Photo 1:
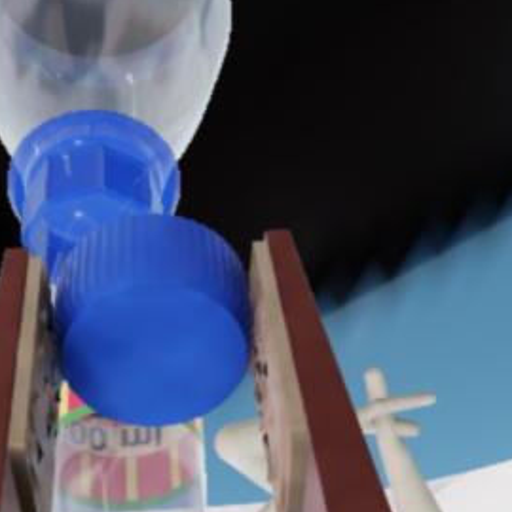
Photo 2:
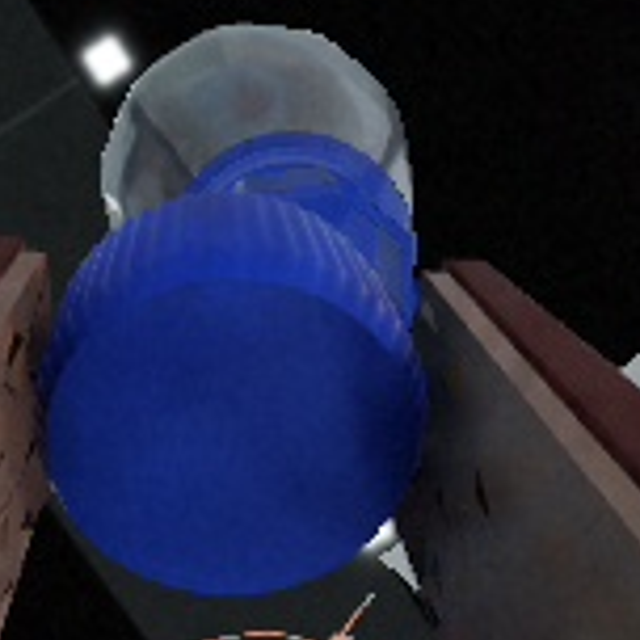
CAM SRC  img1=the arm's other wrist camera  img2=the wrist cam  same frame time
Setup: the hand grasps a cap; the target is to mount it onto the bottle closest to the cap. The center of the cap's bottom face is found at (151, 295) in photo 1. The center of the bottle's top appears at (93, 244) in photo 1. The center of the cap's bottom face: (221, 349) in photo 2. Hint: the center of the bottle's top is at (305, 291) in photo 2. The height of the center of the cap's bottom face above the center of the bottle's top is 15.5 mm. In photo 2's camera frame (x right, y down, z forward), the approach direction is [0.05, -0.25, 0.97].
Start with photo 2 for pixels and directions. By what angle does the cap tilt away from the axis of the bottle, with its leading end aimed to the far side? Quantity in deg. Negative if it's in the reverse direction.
-6.5
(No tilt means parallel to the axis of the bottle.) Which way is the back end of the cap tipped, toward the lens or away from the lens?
Away from the lens
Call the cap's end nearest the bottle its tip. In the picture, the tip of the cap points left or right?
right
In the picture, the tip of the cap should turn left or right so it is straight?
left
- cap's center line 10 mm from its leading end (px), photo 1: (153, 334)
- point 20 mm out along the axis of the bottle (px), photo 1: (92, 326)
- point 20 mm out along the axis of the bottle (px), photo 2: (337, 357)
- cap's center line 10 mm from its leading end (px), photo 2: (225, 406)
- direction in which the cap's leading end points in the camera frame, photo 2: [0.05, -0.36, 0.93]
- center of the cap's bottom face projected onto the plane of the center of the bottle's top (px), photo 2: (217, 301)
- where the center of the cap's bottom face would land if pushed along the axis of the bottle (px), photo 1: (148, 233)
